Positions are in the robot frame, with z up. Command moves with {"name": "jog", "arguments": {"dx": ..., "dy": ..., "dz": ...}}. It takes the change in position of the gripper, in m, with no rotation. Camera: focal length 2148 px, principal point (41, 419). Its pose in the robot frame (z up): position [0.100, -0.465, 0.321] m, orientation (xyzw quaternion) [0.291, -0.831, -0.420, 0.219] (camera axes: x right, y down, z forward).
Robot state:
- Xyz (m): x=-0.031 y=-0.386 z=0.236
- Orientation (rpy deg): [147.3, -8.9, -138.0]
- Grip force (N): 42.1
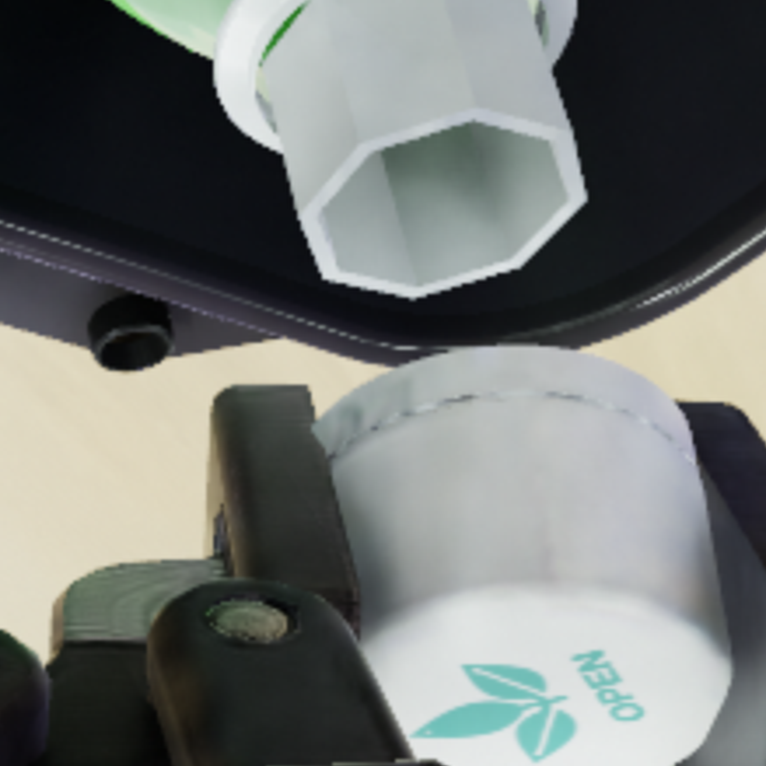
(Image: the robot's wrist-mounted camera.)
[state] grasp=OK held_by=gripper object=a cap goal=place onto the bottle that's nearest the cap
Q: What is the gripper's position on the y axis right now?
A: -0.386 m
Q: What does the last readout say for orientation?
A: [147.3, -8.9, -138.0]
